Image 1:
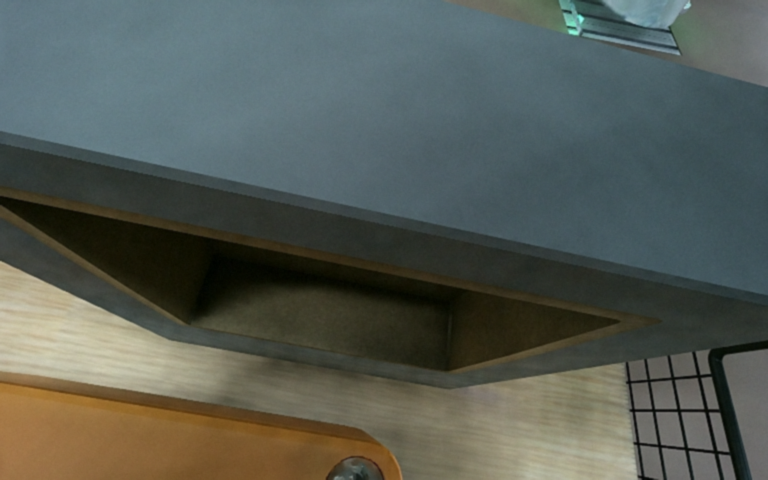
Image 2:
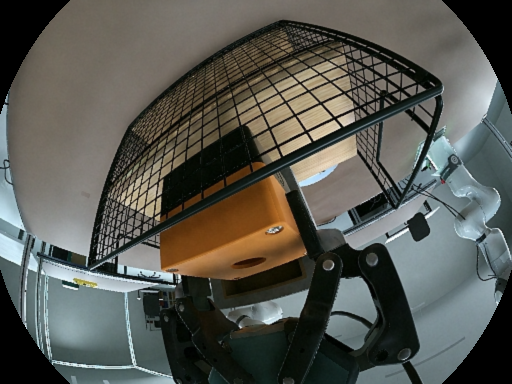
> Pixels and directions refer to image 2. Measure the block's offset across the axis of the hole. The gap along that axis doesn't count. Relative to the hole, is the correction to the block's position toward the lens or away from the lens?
Away from the lens
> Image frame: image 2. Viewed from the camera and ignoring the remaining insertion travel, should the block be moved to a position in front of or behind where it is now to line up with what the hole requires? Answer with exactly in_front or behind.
behind
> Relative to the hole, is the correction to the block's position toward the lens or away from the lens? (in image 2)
Away from the lens
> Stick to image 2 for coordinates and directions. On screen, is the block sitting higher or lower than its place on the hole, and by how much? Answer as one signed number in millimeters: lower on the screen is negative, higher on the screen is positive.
+20.1 mm
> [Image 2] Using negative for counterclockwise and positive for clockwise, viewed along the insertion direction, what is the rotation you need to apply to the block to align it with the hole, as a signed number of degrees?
+2°
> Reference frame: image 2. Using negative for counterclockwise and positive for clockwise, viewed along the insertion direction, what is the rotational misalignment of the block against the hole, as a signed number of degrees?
-2°
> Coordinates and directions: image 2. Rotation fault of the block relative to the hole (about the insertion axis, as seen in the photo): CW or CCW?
CCW
